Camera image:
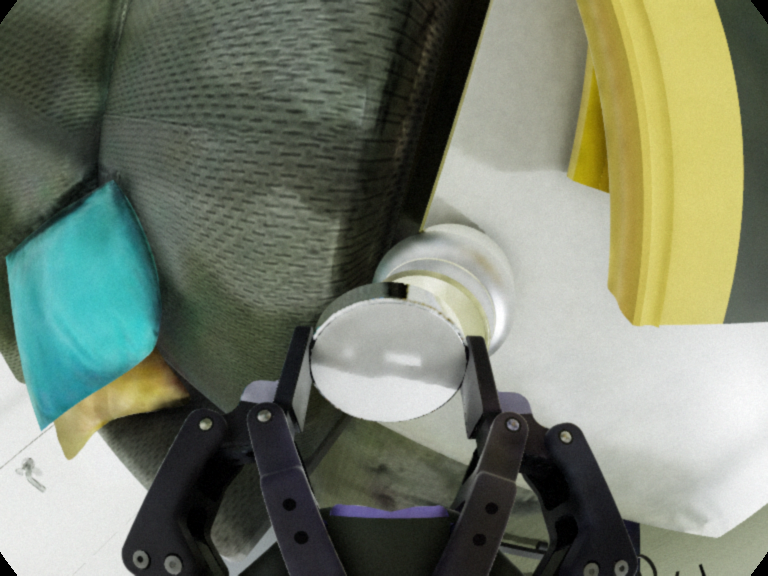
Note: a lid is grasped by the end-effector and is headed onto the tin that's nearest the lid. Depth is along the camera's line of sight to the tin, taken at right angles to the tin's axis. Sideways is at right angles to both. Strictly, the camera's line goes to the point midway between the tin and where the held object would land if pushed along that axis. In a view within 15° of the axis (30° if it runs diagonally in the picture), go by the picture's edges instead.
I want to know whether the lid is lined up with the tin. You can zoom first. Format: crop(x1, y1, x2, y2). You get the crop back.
crop(260, 200, 520, 460)
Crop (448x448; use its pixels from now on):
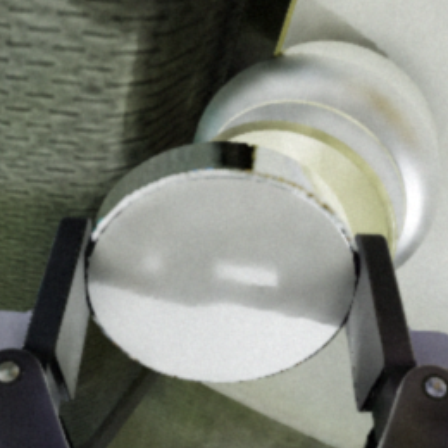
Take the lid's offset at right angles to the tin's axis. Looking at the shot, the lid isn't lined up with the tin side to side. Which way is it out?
Left
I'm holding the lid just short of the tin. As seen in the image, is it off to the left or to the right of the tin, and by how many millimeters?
To the left, 8.9 mm
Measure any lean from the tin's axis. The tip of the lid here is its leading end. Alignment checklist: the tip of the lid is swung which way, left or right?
left
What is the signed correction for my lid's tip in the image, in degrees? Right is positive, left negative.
22°
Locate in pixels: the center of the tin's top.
(283, 228)
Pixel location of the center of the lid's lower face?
(221, 259)
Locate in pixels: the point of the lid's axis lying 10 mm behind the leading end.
(221, 285)
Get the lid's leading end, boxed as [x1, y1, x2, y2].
[91, 140, 350, 348]
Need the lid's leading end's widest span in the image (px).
259 px
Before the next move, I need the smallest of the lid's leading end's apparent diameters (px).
207 px
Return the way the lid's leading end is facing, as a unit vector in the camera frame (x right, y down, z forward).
[0.01, -0.44, 0.90]
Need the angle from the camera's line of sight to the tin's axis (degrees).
37°
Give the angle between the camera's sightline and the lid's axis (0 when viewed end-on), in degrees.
37°
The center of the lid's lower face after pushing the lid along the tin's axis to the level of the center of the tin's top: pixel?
(249, 219)
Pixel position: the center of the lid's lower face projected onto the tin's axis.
(258, 270)
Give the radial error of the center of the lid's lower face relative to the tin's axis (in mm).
9.6 mm
